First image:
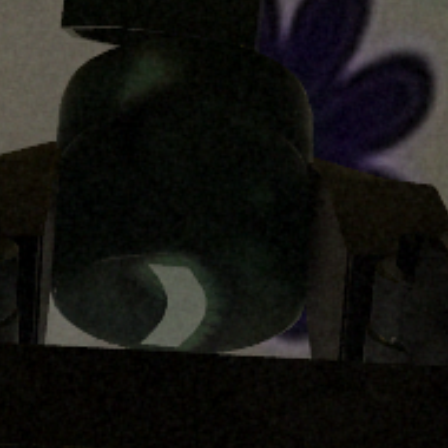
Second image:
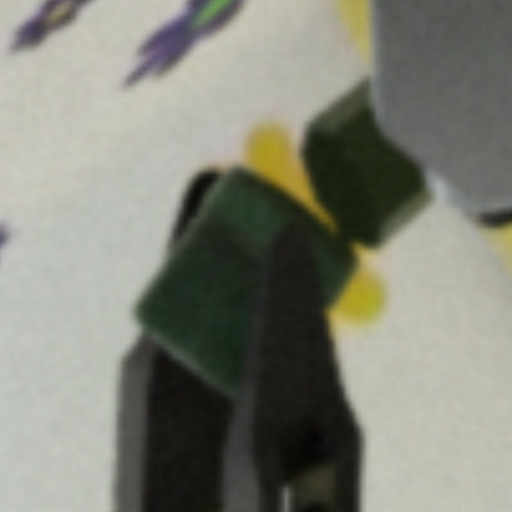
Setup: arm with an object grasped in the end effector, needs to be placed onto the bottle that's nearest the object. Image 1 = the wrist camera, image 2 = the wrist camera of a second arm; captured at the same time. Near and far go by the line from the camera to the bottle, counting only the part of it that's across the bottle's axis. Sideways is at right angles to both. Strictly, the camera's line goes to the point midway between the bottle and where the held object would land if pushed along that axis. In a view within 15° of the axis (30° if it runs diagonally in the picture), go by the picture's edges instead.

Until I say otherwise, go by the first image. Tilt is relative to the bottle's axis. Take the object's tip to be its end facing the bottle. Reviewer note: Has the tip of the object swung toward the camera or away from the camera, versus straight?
The tip has swung 26° away from the camera.
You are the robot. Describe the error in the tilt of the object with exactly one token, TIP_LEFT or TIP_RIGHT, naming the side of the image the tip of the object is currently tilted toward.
TIP_LEFT
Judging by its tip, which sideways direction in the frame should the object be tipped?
Right
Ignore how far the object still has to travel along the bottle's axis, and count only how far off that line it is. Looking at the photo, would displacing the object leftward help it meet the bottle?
Yes
